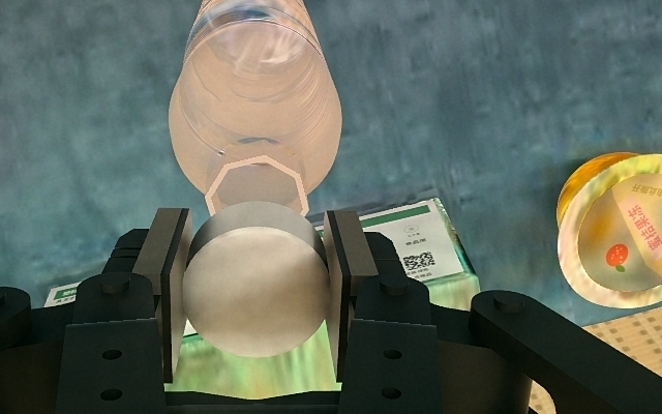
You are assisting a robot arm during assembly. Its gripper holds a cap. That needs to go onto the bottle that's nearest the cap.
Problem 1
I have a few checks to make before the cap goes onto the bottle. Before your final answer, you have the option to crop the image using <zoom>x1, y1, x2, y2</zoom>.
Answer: <zoom>110, 120, 400, 410</zoom>
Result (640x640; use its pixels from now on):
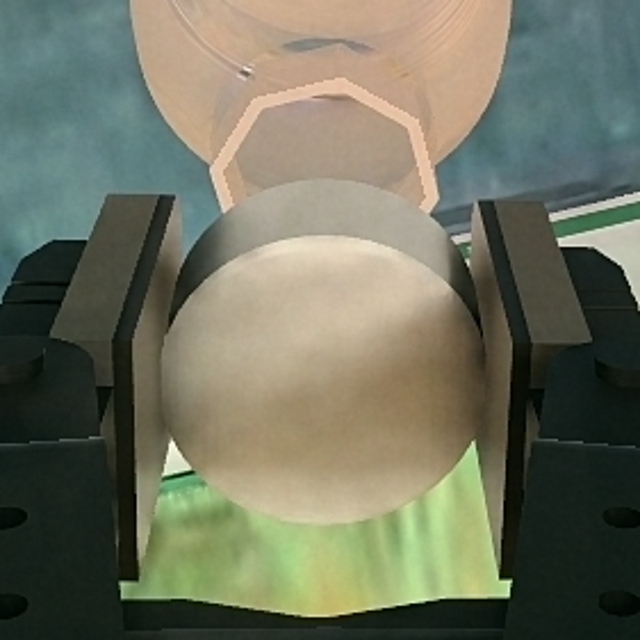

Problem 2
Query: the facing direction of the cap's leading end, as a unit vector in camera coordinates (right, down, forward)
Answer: [-0.08, -0.39, 0.92]

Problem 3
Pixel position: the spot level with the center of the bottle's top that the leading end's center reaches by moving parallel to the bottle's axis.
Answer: (324, 228)

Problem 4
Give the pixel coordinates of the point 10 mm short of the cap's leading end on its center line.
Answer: (325, 369)

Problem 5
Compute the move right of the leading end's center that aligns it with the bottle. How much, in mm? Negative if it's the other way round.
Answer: 0

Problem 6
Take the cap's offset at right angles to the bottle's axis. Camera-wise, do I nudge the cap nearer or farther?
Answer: nearer

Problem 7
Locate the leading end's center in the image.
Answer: (325, 320)

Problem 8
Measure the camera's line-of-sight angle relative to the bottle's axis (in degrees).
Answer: 24

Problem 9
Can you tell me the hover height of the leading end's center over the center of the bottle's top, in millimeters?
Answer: 21

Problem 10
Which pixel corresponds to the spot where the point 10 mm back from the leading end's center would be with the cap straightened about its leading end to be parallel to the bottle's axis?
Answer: (326, 372)

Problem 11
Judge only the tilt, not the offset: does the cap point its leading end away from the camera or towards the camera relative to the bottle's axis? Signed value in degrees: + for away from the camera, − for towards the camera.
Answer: 2

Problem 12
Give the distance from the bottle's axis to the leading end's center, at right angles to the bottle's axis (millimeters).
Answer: 5
